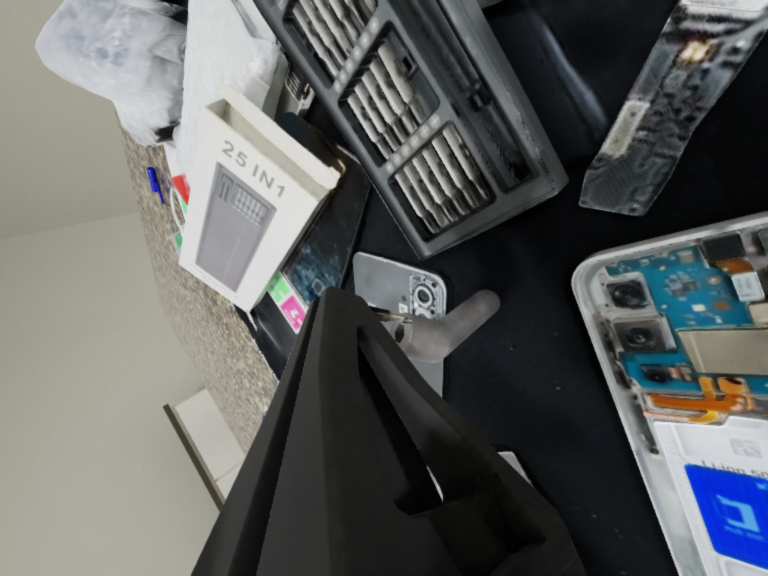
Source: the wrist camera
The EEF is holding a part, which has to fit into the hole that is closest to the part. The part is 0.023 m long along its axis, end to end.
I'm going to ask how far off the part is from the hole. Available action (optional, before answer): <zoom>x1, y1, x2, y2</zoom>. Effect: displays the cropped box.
<zoom>360, 280, 460, 380</zoom>
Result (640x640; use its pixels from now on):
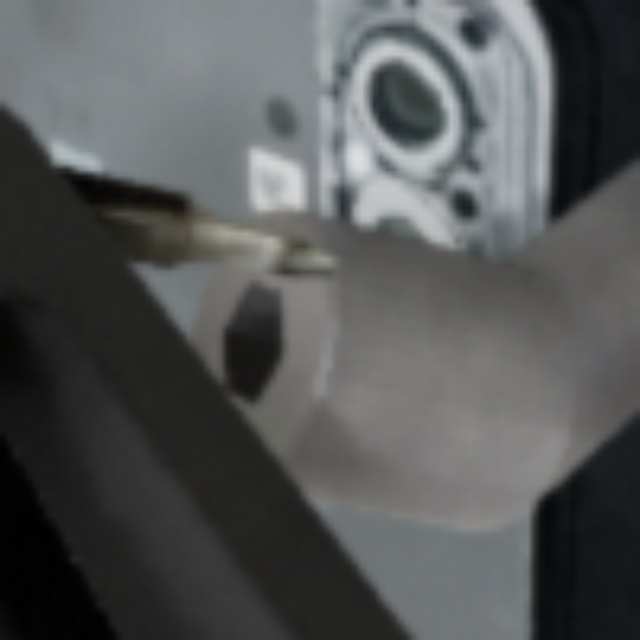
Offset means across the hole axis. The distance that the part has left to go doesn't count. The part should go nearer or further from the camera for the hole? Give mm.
Further, 8.1 mm.
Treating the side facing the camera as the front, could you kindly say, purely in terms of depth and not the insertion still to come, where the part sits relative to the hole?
In front of it
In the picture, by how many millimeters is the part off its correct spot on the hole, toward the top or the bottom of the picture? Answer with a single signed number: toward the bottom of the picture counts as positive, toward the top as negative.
-5.2 mm
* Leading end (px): [331, 265]
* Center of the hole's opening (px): [253, 342]
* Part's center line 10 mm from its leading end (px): [163, 228]
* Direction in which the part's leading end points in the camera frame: [0.91, 0.23, 0.33]
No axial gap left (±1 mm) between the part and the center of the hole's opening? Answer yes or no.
Yes
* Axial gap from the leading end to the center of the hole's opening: 0.7 mm
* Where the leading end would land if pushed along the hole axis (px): [342, 268]
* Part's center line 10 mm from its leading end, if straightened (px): [170, 226]
